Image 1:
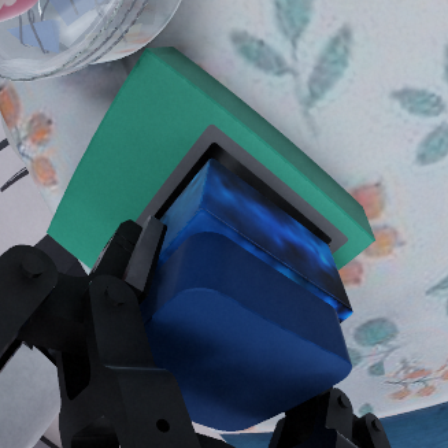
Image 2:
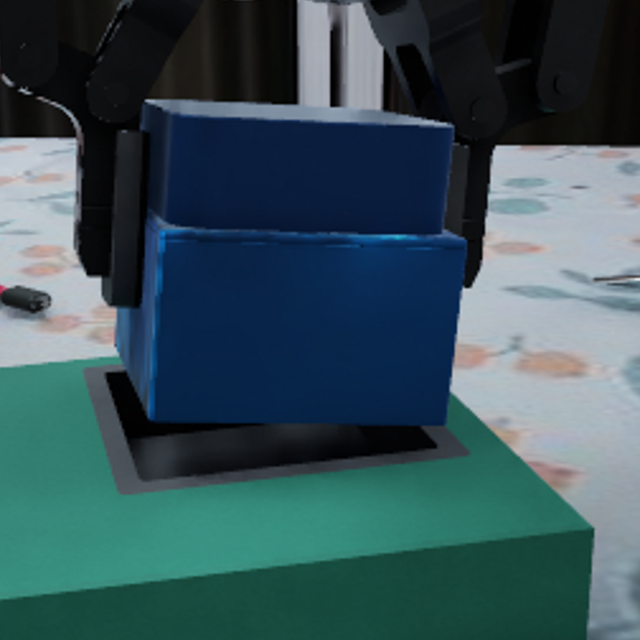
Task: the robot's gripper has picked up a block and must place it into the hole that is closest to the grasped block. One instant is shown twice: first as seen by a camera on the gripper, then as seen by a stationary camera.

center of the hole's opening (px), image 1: (227, 242)
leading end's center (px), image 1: (225, 256)
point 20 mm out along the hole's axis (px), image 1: (218, 270)
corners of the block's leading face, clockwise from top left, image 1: (211, 156), (329, 246), (235, 325), (126, 261)
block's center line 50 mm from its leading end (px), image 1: (220, 354)
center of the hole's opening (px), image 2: (256, 406)
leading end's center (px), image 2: (265, 381)
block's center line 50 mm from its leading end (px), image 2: (283, 161)
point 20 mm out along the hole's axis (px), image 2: (253, 324)
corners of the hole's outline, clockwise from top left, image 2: (103, 372), (347, 347), (440, 448), (140, 482)
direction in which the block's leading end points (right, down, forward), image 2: [-0.05, 0.97, 0.23]
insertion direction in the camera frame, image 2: [0.07, 0.94, 0.32]
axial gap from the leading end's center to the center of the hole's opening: 6.8 mm
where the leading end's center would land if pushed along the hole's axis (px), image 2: (265, 409)
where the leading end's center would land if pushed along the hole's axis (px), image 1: (228, 247)
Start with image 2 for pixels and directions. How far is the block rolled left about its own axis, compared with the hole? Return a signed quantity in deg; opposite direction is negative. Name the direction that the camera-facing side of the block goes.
1
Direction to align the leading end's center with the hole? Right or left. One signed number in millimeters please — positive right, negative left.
-2.3
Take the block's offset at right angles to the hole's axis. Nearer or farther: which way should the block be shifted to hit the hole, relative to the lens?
Farther
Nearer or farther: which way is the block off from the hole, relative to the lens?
Nearer
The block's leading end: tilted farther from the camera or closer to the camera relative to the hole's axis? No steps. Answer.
closer
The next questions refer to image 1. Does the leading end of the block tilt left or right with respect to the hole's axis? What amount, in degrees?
left, 8°
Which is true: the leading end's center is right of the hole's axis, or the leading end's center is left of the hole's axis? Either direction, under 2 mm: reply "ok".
ok
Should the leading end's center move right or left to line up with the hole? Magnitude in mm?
left, 0.9 mm
